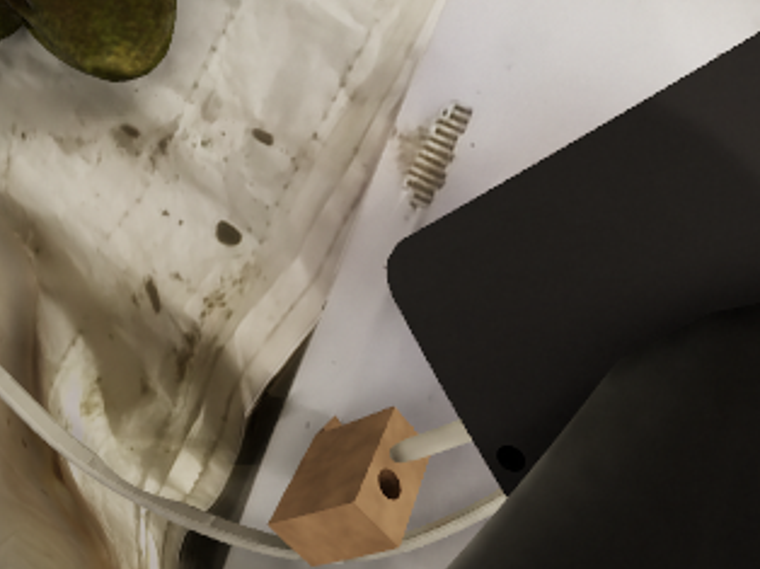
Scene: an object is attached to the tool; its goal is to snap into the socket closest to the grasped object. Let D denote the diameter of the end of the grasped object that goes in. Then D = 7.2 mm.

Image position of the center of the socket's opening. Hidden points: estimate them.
[389, 484]
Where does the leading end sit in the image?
[392, 455]
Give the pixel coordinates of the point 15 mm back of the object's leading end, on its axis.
[428, 443]
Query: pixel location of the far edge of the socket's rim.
[399, 480]
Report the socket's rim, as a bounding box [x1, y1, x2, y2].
[378, 468, 400, 500]
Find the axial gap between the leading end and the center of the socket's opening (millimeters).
0.9
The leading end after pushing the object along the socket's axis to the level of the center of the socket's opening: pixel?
[390, 456]
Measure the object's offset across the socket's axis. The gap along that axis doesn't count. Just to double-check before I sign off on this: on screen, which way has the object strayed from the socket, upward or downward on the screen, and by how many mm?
Upward, 8.3 mm
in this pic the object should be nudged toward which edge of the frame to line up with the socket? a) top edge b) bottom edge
b
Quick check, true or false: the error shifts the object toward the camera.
False
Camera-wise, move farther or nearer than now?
Nearer
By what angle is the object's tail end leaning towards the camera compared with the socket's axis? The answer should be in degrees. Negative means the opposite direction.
3
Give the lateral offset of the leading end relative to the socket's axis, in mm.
9.9
